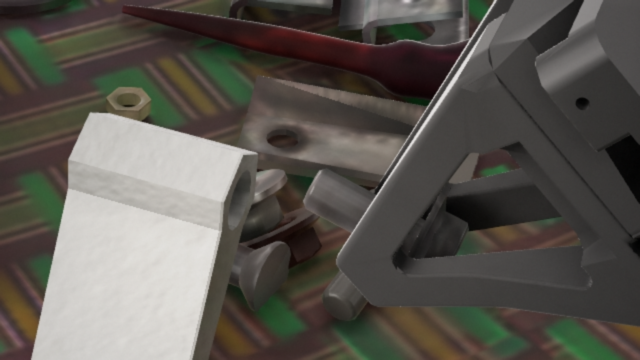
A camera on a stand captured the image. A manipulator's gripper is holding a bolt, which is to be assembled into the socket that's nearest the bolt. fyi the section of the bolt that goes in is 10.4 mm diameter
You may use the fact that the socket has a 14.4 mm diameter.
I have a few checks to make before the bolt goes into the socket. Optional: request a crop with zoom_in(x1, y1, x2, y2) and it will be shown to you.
zoom_in(180, 30, 500, 350)
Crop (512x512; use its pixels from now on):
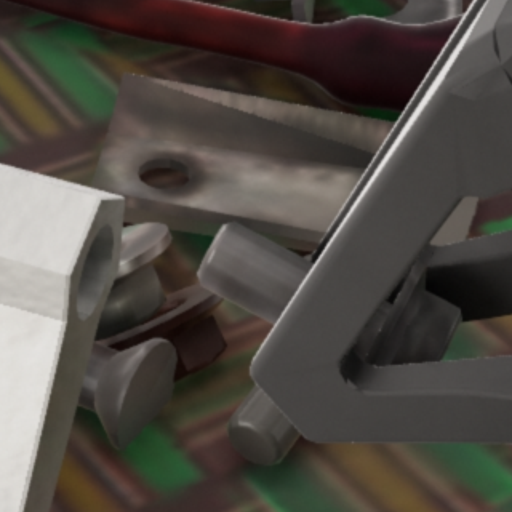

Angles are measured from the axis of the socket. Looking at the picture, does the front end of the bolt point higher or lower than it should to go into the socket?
higher

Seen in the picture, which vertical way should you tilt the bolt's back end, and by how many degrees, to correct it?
Up, 13°

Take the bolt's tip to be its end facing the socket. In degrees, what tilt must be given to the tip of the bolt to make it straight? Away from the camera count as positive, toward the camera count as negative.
+9°

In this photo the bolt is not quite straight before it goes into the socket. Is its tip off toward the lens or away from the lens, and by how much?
Toward the lens, 9°

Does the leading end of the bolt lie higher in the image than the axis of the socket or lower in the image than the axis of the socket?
higher
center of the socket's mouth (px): [95, 272]
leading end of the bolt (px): [210, 249]
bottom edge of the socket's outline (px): [82, 321]
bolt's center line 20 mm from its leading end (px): [335, 315]
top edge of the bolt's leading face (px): [227, 217]
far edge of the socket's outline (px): [108, 275]
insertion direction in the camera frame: [-0.94, -0.25, 0.22]
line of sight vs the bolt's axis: 86°
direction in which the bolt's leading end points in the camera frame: [-0.88, -0.47, 0.07]

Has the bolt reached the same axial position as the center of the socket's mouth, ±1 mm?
no
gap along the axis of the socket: 15.0 mm
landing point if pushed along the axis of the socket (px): [111, 223]
